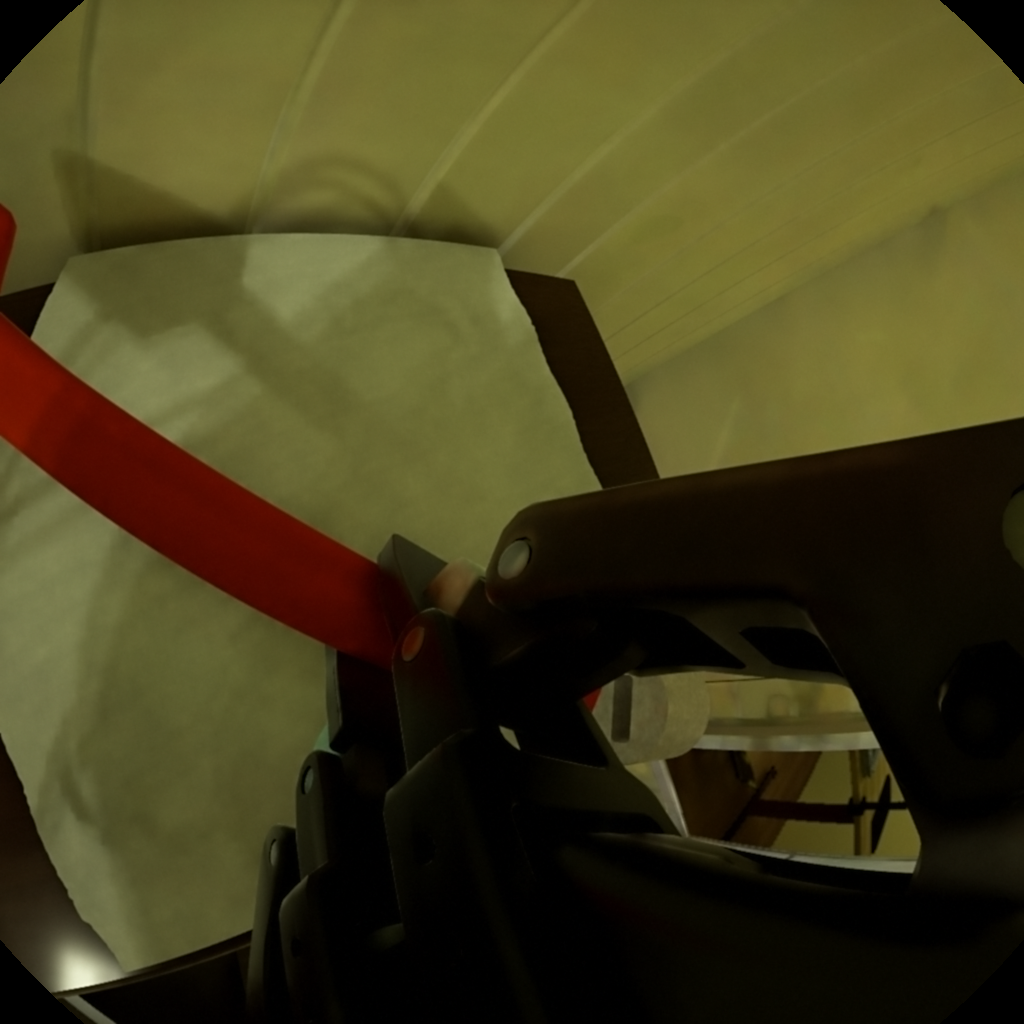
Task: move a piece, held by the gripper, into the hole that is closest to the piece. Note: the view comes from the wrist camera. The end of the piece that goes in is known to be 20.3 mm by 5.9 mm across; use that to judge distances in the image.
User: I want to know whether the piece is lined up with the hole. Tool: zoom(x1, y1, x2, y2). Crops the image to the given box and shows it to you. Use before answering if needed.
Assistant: zoom(540, 640, 660, 760)
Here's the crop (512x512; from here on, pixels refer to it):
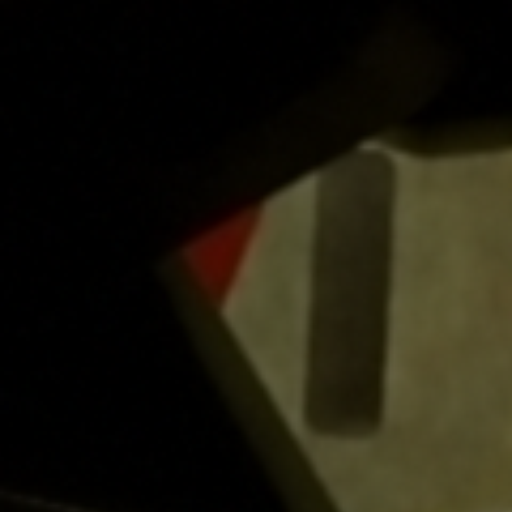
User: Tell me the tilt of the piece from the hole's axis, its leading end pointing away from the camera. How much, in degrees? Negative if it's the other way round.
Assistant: 7
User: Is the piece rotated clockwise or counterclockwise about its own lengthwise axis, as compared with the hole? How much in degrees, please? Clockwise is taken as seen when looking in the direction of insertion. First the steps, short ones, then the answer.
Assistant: Across its leading end, its midline runs from x=160, y=397 to x=257, y=163
Matched to the hole, that would run from x=183, y=403 to x=234, y=159
So it's rolled about 14° clockwise
Final answer: 14° clockwise
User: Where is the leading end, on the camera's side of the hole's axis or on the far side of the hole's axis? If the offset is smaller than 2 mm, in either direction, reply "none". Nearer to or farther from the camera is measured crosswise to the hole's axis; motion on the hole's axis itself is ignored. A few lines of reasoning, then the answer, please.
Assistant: Leading end at x=209, y=280, hole at x=349, y=294
Gap along the axis ≈ 14.6 mm
Pushed straight in, it lands at x=344, y=280
Its miss has a component of 5.1 px away from the camera
Scale that way ≈ 9.9 px/mm
Offset = 5.1 / 9.9 = 0.5 mm
Final answer: none
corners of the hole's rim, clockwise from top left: x=317, y=150, x=397, y=148, x=381, y=442, x=301, y=433
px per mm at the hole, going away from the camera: 9.9
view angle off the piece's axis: 40°
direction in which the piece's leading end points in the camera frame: [0.71, 0.49, 0.51]
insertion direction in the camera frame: [0.81, 0.28, 0.51]
